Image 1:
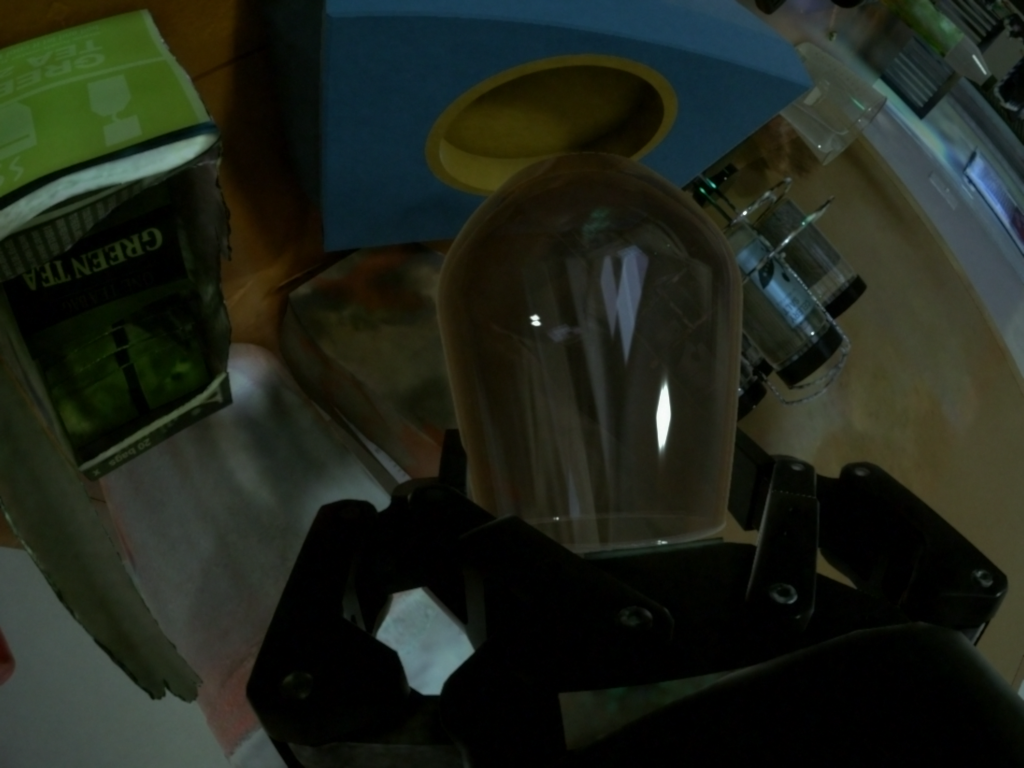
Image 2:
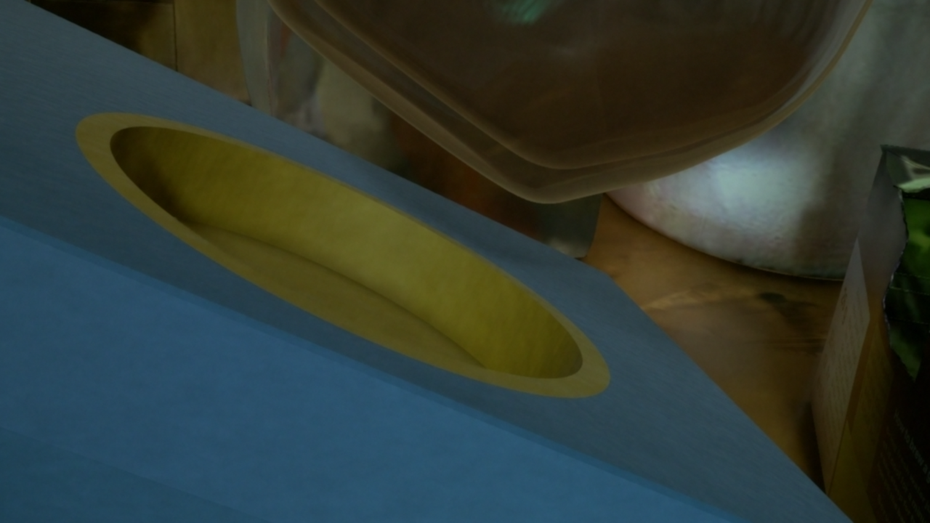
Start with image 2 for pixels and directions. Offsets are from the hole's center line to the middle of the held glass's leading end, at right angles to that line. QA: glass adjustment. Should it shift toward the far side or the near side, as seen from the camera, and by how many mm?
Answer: Far side, 1.4 mm

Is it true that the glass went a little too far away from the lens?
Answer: No

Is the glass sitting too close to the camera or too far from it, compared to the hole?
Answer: Too close

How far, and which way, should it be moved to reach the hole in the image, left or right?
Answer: 3.0 mm right

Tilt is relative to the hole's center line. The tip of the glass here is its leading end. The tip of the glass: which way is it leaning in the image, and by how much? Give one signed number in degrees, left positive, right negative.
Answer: 9.9°
